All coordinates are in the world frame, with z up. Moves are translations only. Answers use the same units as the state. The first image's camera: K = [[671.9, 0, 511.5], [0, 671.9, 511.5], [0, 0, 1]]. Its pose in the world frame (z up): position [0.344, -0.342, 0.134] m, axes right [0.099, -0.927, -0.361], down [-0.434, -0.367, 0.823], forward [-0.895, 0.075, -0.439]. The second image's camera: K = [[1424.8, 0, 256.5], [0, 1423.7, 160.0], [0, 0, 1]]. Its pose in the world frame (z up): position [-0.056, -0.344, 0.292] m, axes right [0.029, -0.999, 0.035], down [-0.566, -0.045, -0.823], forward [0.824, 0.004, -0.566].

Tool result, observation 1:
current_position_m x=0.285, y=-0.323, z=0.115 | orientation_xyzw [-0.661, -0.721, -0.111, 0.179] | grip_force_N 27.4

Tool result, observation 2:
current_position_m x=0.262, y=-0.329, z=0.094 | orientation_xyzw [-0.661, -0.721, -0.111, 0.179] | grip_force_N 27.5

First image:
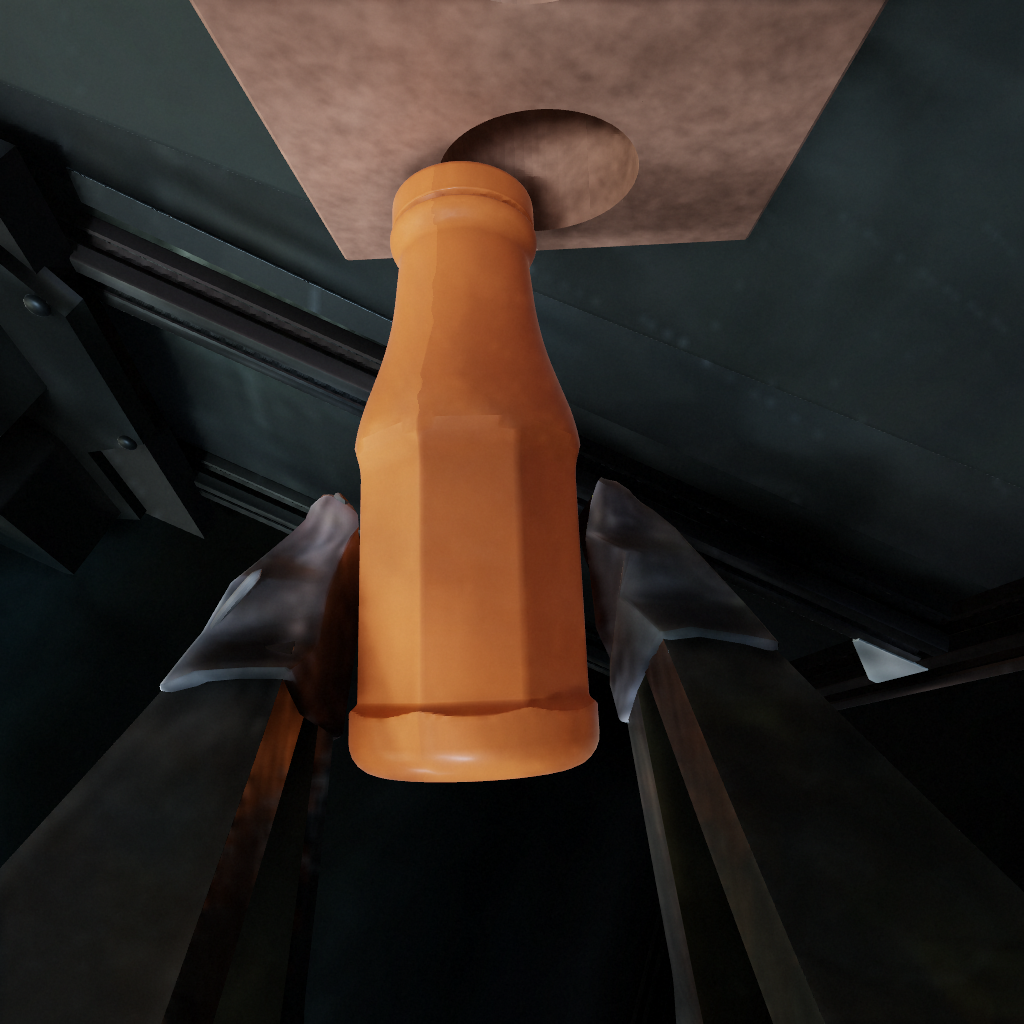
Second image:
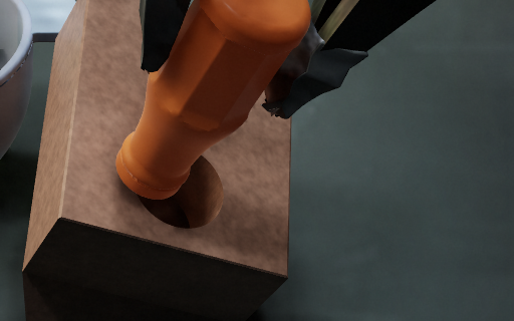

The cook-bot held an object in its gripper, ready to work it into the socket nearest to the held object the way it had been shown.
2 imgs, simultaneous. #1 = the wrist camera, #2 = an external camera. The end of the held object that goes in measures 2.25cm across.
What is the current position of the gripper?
x=0.262, y=-0.329, z=0.094
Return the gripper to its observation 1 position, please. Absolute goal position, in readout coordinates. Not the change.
x=0.285, y=-0.323, z=0.115
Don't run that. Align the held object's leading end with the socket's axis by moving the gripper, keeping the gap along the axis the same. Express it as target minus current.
x=0.003, y=-0.010, z=-0.004
